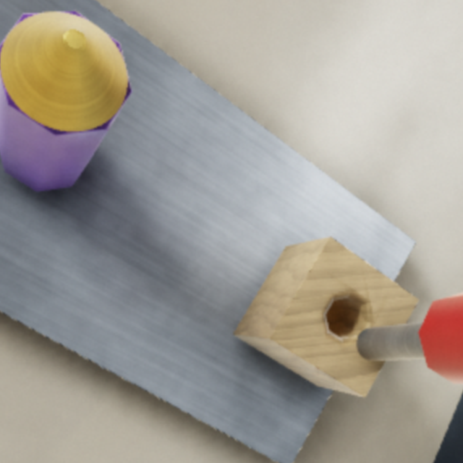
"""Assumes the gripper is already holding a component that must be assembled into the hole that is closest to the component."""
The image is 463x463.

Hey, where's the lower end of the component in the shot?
(370, 344)

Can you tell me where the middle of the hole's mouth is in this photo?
(348, 318)

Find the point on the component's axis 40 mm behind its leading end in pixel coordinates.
(455, 338)

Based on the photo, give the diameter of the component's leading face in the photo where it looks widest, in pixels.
33 px

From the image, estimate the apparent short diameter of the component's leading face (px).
29 px

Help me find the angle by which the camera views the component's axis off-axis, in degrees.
27°

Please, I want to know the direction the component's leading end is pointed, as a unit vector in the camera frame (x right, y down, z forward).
[-0.50, 0.04, 0.87]

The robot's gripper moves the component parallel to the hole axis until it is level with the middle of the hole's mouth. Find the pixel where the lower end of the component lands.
(369, 344)

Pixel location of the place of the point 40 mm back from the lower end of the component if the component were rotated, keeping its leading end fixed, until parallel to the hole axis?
(449, 352)

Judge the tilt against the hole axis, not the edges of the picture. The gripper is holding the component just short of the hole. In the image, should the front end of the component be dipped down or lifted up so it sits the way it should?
up

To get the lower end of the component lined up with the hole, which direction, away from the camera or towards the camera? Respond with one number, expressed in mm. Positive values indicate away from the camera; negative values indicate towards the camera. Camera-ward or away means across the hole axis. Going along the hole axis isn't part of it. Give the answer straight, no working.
-6.3

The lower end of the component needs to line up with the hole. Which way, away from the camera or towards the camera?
towards

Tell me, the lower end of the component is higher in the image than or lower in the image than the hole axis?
lower

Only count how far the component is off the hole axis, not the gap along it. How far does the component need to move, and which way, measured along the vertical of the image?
6.3 mm toward the top

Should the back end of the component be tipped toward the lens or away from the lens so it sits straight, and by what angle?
Toward the lens, 2°

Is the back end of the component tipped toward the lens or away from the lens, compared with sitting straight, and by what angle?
Away from the lens, 2°
